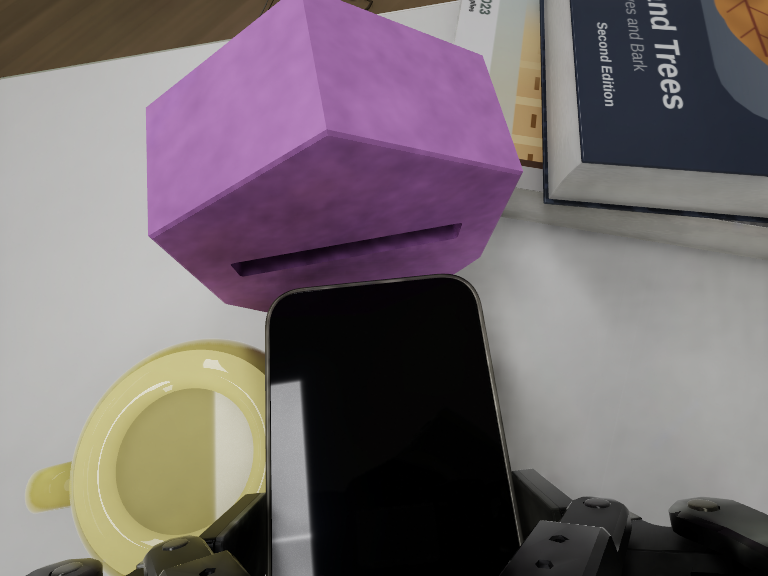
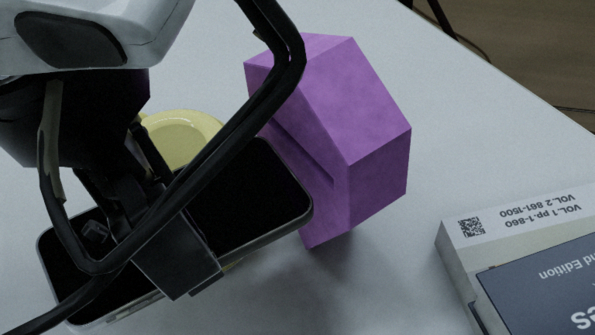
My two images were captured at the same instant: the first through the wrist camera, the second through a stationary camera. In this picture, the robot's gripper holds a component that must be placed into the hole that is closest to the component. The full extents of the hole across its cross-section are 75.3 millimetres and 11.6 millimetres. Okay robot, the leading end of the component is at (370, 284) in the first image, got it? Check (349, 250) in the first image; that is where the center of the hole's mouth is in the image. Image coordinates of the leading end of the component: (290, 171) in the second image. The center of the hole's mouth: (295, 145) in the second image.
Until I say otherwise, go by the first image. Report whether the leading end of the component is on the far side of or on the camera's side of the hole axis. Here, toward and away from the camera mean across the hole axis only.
Far side
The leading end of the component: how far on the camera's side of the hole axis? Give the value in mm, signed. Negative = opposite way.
-13.0
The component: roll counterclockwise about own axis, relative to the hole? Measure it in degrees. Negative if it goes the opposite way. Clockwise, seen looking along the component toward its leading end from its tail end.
1.7
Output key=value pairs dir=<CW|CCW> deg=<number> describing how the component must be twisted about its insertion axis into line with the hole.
dir=CW deg=1.7
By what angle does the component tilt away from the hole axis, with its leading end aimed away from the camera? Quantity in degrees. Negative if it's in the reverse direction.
0.4
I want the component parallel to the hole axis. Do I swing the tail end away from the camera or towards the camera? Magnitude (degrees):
Away, 0.4 degrees
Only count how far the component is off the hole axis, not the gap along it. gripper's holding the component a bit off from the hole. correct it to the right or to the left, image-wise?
to the left
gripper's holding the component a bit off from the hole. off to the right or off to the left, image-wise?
to the right
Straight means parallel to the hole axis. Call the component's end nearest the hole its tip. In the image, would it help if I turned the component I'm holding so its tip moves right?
No
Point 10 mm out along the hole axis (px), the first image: (354, 278)
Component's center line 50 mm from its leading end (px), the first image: (384, 432)
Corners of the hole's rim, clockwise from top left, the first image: (229, 263), (462, 222), (457, 238), (240, 277)
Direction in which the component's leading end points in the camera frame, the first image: [-0.10, -0.94, 0.34]
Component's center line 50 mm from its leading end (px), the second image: (214, 208)
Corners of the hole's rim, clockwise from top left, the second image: (258, 103), (333, 178), (334, 191), (260, 116)
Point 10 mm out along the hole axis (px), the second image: (281, 153)
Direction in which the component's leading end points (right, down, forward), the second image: [0.87, -0.42, 0.28]
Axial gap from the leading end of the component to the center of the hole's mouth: 8.4 mm
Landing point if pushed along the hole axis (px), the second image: (301, 164)
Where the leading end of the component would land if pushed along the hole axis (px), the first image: (366, 262)
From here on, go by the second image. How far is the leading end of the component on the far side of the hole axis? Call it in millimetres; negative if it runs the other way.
7.4
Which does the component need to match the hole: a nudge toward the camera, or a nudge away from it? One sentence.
It needs a nudge toward the camera.
